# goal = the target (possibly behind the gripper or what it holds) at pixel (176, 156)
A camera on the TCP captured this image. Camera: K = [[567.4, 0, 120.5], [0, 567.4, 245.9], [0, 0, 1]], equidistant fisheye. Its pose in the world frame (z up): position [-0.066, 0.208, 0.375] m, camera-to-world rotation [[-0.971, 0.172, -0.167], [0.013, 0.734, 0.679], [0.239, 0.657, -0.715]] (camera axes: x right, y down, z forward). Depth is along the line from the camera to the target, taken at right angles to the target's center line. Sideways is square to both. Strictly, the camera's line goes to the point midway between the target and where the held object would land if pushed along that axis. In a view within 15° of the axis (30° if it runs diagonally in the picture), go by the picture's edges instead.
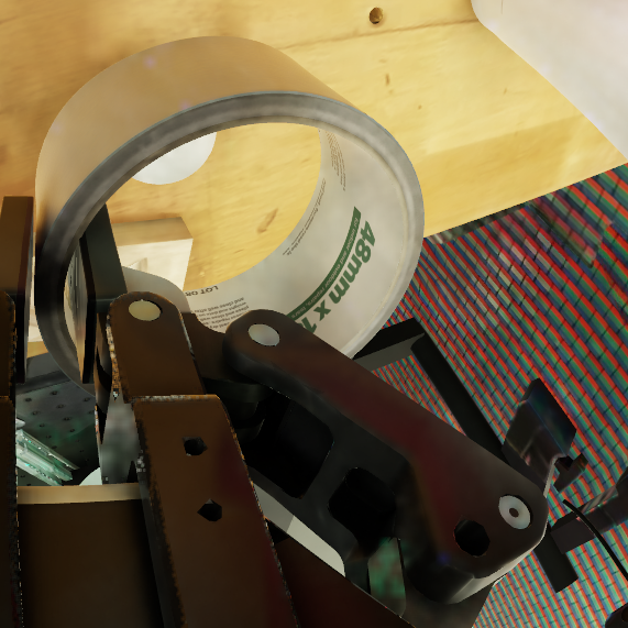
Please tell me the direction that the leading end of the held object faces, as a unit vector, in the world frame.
[-0.10, 0.14, -0.99]
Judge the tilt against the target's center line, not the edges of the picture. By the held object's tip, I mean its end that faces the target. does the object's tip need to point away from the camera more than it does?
no
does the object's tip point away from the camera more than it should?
yes
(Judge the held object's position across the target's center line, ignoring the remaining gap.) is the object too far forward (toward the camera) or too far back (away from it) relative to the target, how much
too far forward, 2.8 mm
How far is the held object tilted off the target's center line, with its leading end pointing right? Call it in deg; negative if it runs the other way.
1.3
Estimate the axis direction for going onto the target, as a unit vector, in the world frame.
[0.00, 0.00, -1.00]
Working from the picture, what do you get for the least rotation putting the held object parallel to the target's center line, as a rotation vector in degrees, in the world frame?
[-8, -6, 0]
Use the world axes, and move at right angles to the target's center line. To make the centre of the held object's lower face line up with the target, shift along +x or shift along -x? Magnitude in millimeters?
-x, 0.9 mm
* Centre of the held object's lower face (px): (196, 187)
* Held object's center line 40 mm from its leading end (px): (238, 270)
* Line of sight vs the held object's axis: 32.5°
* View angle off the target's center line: 38.5°
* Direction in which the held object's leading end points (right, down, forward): [-0.14, -0.56, 0.82]
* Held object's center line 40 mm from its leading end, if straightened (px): (251, 285)
